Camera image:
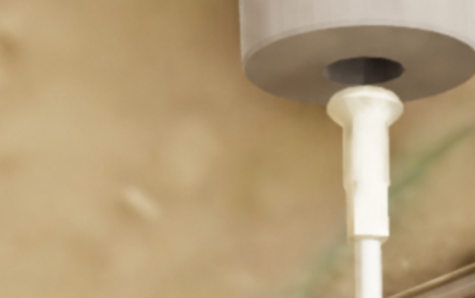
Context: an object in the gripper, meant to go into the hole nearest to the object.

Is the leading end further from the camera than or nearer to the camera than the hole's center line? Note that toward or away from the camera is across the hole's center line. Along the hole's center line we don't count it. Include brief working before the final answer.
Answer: Leading end at (364, 93), hole at (363, 71)
Gap along the axis ≈ 4.1 mm
Pushed straight in, it lands at (363, 60)
Its miss has a component of 11.3 px nearer to the camera
Scale that way ≈ 2.77 px/mm
Offset = 11.3 / 2.77 = 4.1 mm
=> Nearer
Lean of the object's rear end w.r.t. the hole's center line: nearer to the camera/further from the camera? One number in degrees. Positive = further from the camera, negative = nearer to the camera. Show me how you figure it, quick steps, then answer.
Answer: If it were straight, the object would be seen about 73° from end-on
It's seen about 66° from end-on
Its rear end leans 73 - 66 = 7° nearer to the camera, so its leading end points further from the camera
=> -7
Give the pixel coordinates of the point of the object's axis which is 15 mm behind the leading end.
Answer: (367, 213)
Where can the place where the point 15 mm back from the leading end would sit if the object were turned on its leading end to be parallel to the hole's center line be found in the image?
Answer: (370, 216)
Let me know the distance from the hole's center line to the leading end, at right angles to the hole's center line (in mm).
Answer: 4.1 mm
